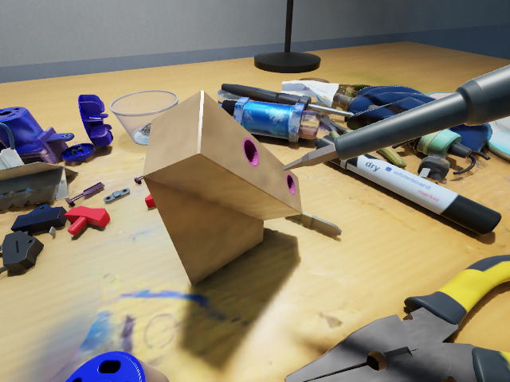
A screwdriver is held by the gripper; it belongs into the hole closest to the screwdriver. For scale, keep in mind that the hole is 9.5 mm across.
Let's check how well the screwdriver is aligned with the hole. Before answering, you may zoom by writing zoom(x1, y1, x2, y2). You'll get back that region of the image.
zoom(210, 90, 390, 270)
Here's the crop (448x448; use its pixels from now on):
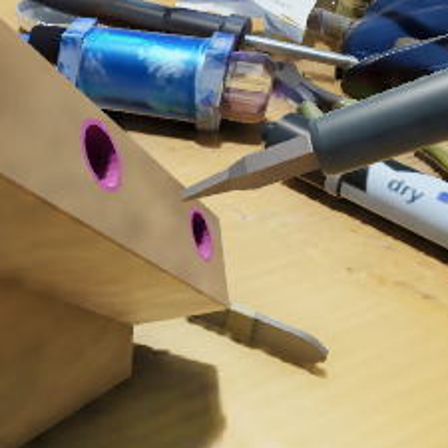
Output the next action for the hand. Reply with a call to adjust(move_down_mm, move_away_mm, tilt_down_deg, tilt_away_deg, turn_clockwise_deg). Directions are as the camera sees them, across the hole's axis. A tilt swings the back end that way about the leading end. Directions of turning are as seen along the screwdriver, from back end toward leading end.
adjust(-8.8, 4.5, 2, 0, 0)
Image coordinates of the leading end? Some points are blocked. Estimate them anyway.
(182, 195)
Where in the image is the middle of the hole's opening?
(102, 155)
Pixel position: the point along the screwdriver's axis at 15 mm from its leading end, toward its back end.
(295, 157)
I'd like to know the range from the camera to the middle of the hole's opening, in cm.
8.2 cm
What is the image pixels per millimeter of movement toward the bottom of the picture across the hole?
6.8
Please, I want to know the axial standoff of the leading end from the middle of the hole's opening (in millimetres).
11.7
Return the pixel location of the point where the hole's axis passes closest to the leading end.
(174, 129)
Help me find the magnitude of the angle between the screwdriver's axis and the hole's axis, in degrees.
2
